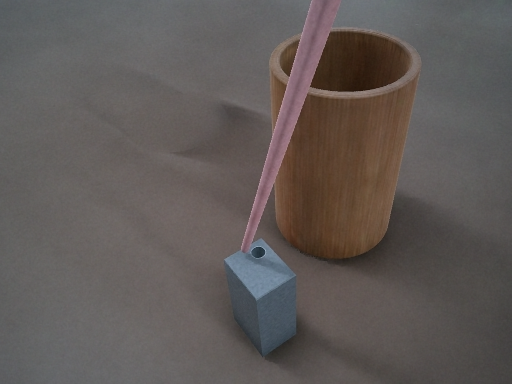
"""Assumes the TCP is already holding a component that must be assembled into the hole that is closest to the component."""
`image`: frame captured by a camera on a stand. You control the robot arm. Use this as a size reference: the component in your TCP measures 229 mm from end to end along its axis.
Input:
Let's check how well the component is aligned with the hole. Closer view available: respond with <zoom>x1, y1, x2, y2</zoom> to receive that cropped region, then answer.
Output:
<zoom>200, 190, 300, 290</zoom>
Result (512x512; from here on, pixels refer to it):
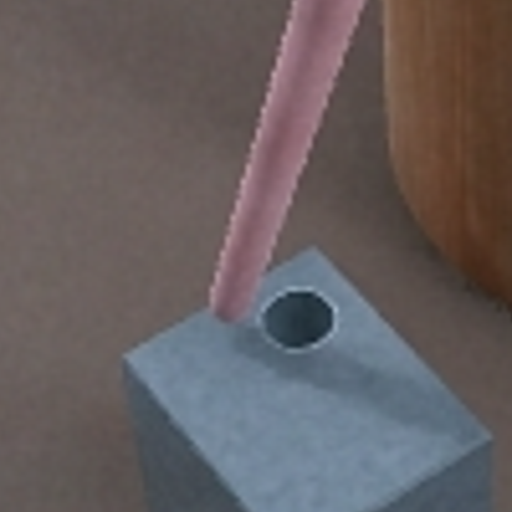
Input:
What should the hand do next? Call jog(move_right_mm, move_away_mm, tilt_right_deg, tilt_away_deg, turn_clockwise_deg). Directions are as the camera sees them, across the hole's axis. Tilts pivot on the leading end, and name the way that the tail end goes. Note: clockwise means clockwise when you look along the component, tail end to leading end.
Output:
jog(7.3, 0.8, -14, 8, 0)
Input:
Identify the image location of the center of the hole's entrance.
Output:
(298, 319)
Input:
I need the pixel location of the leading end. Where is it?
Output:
(226, 314)
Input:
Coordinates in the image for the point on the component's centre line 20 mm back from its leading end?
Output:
(262, 203)
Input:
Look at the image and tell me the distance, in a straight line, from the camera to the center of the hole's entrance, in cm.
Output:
23.2 cm
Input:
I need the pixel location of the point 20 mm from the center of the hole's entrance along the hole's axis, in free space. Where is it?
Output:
(286, 188)
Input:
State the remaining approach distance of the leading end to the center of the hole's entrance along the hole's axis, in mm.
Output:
3 mm
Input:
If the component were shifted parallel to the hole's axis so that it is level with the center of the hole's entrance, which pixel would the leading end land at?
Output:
(228, 333)
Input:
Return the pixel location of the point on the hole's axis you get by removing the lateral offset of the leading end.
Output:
(296, 300)
